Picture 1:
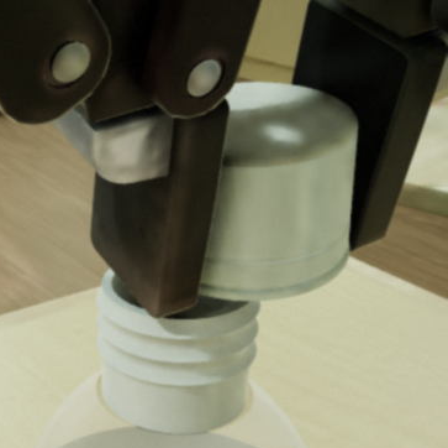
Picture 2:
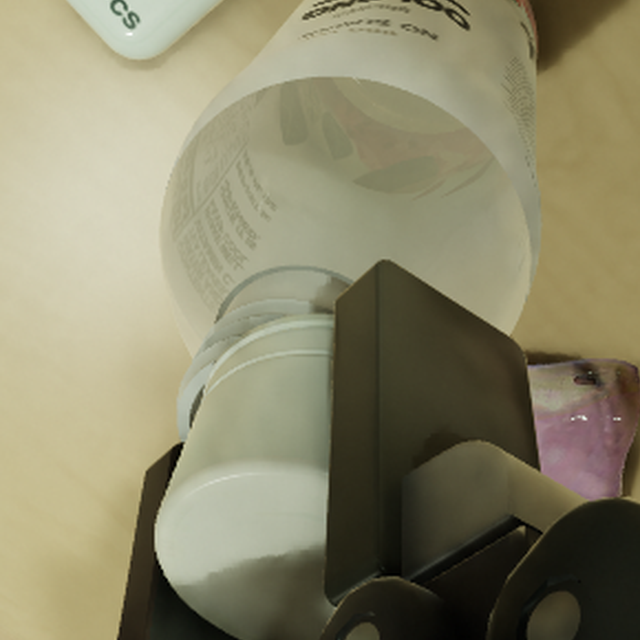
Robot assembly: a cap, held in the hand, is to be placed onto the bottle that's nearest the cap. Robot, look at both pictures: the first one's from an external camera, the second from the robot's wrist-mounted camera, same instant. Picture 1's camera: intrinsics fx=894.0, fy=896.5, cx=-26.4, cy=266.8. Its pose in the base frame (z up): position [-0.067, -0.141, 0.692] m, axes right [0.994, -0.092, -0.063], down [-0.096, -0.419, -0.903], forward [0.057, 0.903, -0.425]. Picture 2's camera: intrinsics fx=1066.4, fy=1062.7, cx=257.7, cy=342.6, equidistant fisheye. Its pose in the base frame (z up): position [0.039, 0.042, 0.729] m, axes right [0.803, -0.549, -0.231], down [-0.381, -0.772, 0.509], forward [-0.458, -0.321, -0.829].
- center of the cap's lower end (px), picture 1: [243, 248]
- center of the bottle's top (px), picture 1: [177, 283]
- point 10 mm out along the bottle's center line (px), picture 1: [179, 227]
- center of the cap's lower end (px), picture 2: [339, 424]
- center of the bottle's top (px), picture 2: [273, 436]
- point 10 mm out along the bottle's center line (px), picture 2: [254, 485]
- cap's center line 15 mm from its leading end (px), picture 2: [314, 517]
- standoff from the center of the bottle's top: 5 mm
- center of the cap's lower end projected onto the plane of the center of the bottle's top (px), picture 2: [346, 400]
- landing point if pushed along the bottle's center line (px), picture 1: [241, 275]
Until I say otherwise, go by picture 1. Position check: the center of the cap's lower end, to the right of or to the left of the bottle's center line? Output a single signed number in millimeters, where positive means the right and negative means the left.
10
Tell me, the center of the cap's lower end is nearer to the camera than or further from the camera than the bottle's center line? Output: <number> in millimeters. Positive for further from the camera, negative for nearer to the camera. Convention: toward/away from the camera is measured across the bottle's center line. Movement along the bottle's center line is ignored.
4
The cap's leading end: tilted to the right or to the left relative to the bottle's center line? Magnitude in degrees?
right, 1.6°
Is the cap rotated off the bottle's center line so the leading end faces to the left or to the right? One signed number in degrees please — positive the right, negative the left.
1.6
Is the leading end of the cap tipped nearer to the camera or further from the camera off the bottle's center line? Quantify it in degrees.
further, 6.3°
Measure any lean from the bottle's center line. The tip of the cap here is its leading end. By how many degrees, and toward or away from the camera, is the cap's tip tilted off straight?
6.3 degrees, away from the camera.
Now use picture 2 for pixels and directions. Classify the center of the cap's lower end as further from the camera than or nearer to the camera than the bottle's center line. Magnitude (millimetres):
nearer, 9 mm
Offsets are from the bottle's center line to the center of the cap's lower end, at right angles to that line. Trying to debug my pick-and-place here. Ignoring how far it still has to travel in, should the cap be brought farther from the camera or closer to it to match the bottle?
Farther
